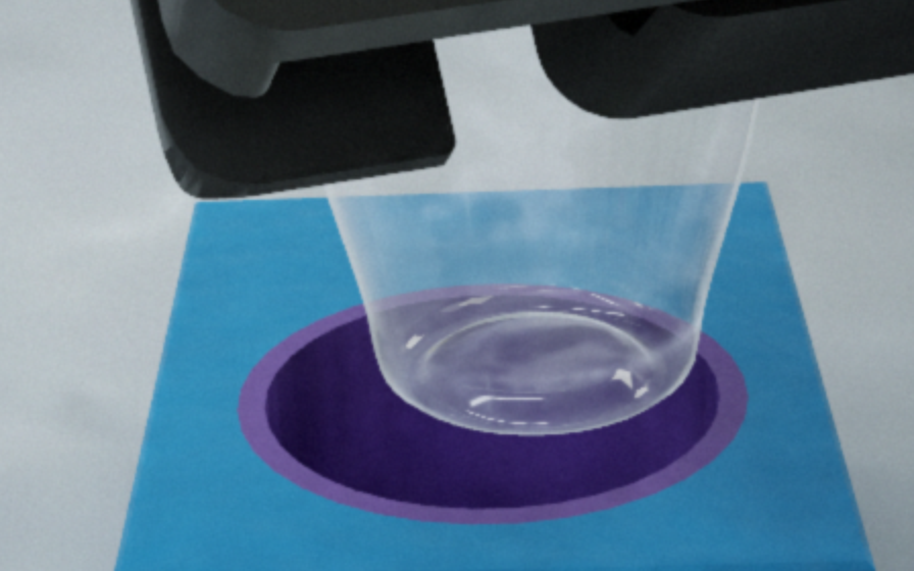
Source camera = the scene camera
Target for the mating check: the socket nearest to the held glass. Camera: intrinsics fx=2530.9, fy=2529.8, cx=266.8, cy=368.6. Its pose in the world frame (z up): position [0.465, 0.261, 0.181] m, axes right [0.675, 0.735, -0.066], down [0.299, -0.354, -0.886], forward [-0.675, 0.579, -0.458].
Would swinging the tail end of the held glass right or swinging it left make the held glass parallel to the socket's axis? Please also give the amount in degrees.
0 degrees

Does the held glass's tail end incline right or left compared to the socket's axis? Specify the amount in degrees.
0 degrees

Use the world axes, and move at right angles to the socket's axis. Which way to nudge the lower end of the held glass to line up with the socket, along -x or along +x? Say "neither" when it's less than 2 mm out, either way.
-x

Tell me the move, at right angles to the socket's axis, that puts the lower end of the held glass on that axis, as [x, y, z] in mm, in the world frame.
[-4.5, -2.4, 0.0]

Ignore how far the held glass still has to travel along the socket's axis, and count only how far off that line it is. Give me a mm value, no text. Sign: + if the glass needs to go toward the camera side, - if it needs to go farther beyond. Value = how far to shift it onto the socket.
-1

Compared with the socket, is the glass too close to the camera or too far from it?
Too close

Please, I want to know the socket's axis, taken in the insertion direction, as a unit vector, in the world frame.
[0.00, 0.00, -1.00]

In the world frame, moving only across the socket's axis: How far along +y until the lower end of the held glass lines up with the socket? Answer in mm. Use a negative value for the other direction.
-2

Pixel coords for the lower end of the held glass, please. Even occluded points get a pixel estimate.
(536, 373)

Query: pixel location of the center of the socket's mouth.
(490, 393)

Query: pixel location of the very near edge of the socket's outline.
(491, 509)

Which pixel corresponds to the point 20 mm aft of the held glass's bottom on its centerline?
(532, 202)

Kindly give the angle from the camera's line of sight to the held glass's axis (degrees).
63

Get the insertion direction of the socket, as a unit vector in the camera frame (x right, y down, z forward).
[0.07, 0.89, 0.46]

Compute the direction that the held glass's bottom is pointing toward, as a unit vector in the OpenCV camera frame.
[0.07, 0.89, 0.45]

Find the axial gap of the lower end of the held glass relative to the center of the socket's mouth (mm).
3

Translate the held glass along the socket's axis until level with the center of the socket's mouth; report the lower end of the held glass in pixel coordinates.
(536, 398)

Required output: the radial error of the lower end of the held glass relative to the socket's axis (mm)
5
